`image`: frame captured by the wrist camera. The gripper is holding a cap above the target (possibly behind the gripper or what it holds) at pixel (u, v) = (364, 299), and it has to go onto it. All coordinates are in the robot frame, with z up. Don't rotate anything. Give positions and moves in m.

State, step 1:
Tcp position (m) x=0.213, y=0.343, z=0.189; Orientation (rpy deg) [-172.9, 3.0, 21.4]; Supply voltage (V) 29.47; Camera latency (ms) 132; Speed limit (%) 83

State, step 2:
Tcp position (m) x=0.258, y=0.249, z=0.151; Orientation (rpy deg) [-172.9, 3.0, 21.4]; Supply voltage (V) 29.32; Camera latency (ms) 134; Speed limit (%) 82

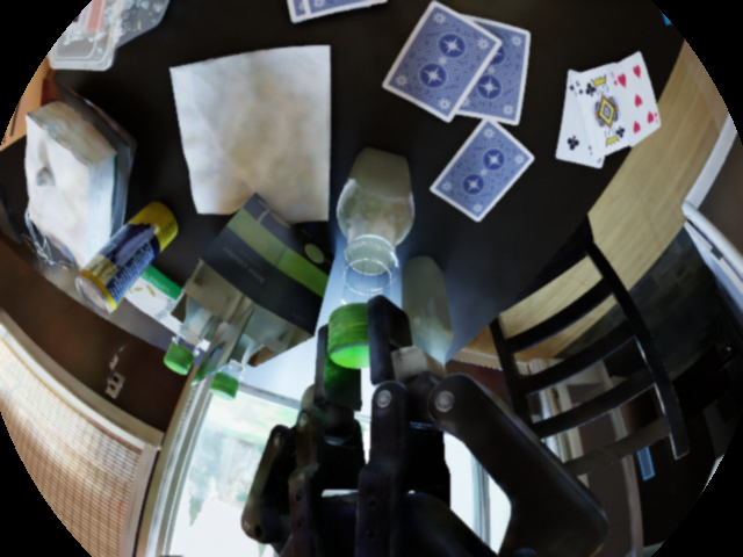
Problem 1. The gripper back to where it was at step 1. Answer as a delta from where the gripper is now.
x=-0.045, y=0.094, z=0.038

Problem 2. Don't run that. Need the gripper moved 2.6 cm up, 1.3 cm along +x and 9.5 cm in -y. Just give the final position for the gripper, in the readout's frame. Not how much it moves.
x=0.271, y=0.154, z=0.177

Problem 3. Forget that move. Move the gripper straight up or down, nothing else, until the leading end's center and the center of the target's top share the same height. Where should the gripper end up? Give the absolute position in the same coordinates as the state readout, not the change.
x=0.258, y=0.249, z=0.147
